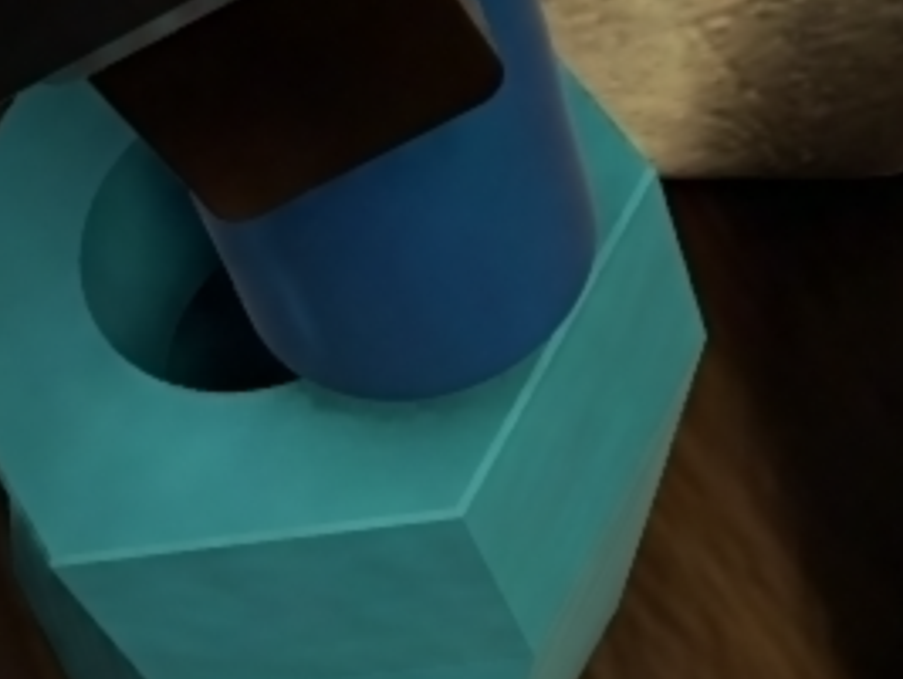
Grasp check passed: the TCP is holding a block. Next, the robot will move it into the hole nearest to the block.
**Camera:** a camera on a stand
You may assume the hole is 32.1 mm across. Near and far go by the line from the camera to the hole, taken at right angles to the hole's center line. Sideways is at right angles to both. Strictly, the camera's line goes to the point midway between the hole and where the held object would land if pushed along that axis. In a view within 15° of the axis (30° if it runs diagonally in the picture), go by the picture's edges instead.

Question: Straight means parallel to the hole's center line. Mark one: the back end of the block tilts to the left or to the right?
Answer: right
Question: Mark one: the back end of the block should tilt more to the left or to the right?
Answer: left
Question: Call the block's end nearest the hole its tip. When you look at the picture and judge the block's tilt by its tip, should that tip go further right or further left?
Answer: The tip should go further right.
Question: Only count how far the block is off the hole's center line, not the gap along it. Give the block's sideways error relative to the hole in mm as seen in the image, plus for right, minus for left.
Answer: +11 mm
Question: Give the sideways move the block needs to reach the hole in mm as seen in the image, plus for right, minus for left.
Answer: -11 mm
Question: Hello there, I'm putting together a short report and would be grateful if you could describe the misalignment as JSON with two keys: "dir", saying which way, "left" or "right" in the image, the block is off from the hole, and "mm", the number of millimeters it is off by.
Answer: {"dir": "right", "mm": 11}
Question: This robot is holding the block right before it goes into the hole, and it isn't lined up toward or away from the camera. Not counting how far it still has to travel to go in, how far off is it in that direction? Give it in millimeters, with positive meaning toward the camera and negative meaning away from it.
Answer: +13 mm
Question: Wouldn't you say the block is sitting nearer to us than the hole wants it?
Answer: Yes
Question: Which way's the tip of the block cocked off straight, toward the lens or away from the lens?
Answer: Toward
